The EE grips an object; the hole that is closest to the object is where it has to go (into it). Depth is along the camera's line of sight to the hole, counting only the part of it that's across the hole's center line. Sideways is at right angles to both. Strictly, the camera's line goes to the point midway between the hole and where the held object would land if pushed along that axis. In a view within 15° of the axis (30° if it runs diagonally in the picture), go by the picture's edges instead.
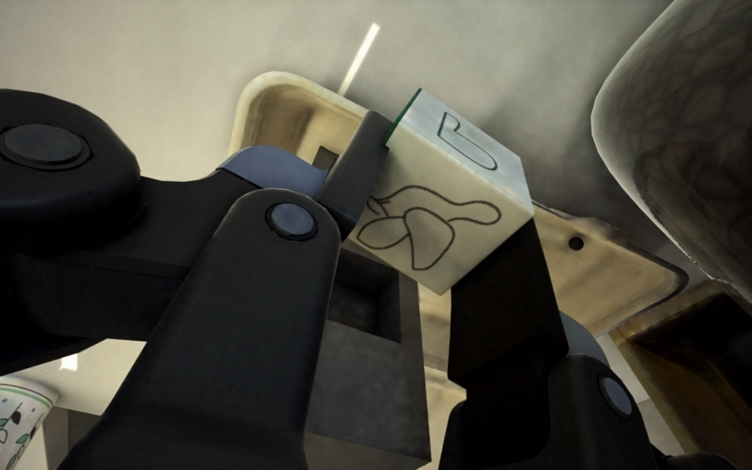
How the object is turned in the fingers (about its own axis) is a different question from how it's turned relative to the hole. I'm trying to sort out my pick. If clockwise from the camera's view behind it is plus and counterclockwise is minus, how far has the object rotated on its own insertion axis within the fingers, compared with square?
5°

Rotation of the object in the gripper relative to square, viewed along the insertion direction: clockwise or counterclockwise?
Clockwise

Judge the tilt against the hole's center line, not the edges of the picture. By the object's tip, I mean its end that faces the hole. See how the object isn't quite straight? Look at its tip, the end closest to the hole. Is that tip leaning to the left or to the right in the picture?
Left

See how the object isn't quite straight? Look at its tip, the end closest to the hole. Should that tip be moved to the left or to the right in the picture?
Right

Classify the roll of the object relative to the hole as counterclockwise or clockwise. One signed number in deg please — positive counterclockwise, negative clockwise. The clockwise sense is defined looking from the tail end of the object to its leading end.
-14

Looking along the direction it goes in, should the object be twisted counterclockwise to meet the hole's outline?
Yes.

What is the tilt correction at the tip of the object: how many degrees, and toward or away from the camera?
2° toward the camera

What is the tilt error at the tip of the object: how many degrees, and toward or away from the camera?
2° away from the camera

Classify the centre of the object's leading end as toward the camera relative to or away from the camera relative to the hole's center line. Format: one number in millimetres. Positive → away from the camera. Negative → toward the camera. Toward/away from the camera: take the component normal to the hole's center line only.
0

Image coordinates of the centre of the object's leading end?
(398, 230)

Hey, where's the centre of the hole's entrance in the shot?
(355, 286)

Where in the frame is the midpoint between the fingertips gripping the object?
(430, 190)

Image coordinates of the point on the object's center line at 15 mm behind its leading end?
(430, 189)

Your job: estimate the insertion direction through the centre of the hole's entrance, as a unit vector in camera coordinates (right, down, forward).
[-0.46, 0.68, 0.57]

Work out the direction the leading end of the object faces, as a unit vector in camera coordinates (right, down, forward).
[-0.48, 0.64, 0.60]

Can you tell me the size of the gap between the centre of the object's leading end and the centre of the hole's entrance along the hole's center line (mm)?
26 mm

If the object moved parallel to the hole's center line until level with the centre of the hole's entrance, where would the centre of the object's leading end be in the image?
(357, 287)

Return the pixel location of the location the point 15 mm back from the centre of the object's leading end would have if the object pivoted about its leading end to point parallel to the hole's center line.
(428, 187)

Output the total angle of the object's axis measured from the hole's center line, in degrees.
3°
